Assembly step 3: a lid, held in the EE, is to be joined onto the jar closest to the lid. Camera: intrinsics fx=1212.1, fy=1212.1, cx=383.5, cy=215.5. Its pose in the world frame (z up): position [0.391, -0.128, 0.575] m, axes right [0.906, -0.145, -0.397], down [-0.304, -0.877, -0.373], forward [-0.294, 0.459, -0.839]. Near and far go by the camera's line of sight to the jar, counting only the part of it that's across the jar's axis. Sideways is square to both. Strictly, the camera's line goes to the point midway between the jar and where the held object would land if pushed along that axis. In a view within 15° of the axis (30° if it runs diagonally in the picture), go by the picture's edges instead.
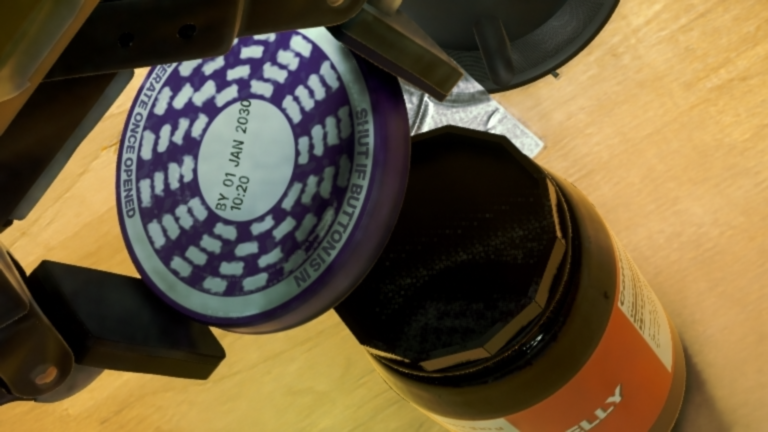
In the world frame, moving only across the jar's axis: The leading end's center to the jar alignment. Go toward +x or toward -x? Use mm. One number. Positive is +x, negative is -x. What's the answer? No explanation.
13.7
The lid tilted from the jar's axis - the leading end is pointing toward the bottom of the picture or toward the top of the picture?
Up
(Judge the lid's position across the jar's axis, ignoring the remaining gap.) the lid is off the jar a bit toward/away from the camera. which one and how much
away, 5.3 mm
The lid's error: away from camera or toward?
Away from the camera.
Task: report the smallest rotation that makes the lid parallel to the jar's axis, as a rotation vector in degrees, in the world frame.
[-10, 10, 0]
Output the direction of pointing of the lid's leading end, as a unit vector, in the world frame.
[0.18, 0.17, -0.97]
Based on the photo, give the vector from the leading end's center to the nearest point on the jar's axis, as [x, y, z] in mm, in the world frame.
[13.7, 2.7, 0.0]
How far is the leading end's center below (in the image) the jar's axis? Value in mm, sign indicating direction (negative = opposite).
13.0
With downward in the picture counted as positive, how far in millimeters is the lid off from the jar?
+13.0 mm
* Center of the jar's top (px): (434, 239)
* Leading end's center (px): (266, 166)
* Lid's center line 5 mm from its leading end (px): (251, 161)
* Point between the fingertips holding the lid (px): (325, 207)
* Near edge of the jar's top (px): (521, 316)
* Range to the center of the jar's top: 28.8 cm
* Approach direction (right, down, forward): [0.40, 0.37, 0.84]
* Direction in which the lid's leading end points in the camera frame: [0.52, 0.16, 0.84]
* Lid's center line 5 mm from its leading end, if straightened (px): (254, 156)
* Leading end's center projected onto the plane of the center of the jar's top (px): (383, 266)
